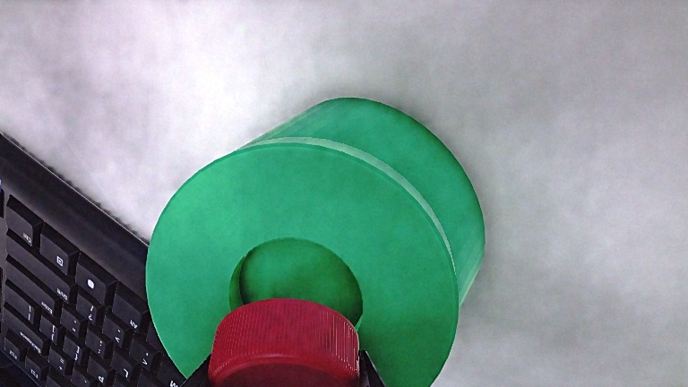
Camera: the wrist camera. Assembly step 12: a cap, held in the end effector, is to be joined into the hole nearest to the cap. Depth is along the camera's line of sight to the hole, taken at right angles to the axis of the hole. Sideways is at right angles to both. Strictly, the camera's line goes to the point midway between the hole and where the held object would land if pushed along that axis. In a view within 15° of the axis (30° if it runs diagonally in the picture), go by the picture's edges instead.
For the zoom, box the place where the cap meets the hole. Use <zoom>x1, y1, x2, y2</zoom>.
<zoom>130, 97, 420, 387</zoom>
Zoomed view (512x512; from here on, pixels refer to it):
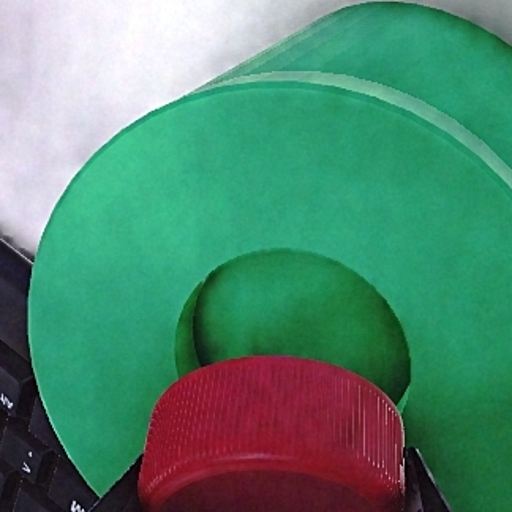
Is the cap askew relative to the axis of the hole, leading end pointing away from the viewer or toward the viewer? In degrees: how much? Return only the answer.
20° toward
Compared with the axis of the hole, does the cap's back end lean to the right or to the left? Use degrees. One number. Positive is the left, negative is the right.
-19
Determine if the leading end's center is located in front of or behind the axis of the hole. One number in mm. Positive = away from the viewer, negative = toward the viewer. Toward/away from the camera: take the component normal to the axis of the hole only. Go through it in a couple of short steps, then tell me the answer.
Leading end at [278, 434], hole at [290, 363]
Gap along the axis ≈ 14.4 mm
Pushed straight in, it lands at [304, 379]
Its miss has a component of 7.2 px away from the viewer
Scale that way ≈ 6.41 px/mm
Offset = 7.2 / 6.41 = 1.1 mm
Final answer: +1.1
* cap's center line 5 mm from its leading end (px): [274, 471]
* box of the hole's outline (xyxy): [174, 249, 410, 470]
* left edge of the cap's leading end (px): [152, 409]
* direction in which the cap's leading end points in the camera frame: [-0.01, -0.64, 0.77]
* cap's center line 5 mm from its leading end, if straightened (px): [266, 457]
